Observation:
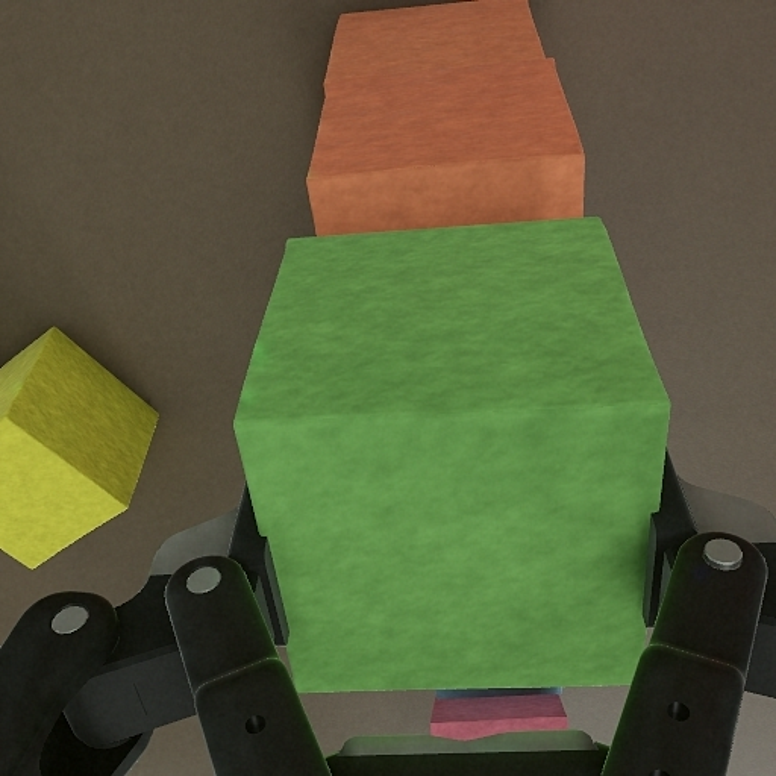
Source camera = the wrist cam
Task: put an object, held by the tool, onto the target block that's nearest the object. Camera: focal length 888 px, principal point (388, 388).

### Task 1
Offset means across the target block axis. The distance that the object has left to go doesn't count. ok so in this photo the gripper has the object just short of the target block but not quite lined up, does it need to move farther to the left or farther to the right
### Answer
farther to the right
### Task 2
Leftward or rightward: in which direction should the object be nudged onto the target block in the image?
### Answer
Rightward
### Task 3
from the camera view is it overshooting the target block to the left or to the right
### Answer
to the left
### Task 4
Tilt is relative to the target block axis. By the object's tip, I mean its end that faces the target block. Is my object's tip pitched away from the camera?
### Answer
Yes.
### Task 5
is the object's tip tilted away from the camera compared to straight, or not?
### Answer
yes
